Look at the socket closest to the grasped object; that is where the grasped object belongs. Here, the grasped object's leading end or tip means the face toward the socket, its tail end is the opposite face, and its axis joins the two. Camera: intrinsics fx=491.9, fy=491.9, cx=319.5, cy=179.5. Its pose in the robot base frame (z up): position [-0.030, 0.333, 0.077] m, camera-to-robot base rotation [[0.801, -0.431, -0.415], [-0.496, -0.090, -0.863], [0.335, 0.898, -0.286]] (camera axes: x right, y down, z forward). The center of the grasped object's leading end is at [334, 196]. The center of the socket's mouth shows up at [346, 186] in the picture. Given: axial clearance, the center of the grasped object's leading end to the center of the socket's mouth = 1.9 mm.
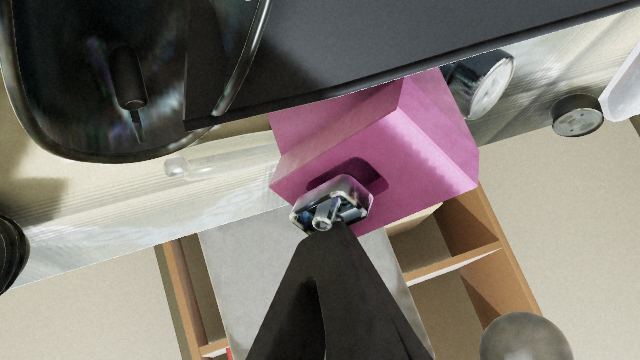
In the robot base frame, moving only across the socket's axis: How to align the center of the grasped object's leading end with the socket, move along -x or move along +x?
+x
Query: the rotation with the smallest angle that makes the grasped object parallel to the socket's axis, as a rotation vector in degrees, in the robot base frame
[-1, -1, 0]
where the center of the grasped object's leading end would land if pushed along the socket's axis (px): [336, 190]
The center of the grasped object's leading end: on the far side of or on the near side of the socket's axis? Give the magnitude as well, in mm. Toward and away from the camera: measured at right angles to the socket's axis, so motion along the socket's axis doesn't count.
far side, 2.5 mm
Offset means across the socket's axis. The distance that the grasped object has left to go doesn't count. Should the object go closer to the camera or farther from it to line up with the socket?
Closer
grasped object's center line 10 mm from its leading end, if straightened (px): [324, 228]
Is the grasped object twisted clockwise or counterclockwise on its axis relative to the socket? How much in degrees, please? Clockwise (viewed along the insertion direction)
clockwise, 1 degree
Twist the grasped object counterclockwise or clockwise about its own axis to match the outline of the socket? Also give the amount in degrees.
counterclockwise, 1 degree
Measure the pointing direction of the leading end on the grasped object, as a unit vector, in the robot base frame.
[0.22, -0.61, -0.76]
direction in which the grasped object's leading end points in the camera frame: [0.22, -0.73, 0.65]
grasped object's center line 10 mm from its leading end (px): [325, 229]
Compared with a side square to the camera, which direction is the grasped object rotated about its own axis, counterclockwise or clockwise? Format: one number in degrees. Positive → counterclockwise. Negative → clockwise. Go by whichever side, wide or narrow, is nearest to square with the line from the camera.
-35
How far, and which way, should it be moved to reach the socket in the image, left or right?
2.2 mm right
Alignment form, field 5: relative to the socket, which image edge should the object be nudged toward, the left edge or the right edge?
Right edge
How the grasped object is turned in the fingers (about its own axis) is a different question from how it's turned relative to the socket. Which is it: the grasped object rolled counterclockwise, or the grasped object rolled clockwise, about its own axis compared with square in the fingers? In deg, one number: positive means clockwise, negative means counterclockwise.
0
